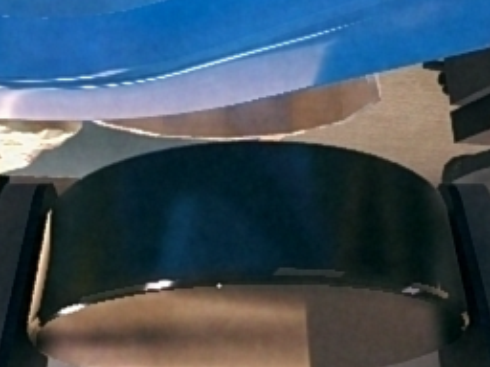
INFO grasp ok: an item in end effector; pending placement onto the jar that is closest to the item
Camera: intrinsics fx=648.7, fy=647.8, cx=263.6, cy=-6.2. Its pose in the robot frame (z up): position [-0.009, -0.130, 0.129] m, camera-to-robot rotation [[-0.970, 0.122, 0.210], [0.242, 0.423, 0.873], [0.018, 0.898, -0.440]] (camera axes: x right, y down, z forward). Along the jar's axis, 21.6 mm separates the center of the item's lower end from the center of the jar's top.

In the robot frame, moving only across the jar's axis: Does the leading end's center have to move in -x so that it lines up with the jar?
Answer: No
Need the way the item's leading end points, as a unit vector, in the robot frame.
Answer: [0.07, 0.22, -0.97]
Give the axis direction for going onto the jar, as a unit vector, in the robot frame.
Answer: [0.00, 0.00, -1.00]
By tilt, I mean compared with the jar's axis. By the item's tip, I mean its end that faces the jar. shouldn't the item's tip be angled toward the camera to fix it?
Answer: yes
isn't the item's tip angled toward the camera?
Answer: no
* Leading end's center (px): (249, 227)
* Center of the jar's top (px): (222, 102)
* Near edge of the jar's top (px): (219, 43)
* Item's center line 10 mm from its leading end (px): (249, 290)
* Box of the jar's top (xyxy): [60, 44, 381, 139]
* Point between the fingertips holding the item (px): (248, 211)
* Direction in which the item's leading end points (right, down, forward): [-0.03, -0.77, 0.64]
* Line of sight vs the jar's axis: 73 degrees
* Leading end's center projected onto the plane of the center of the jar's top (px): (248, 101)
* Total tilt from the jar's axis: 14 degrees
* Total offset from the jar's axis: 4.7 mm
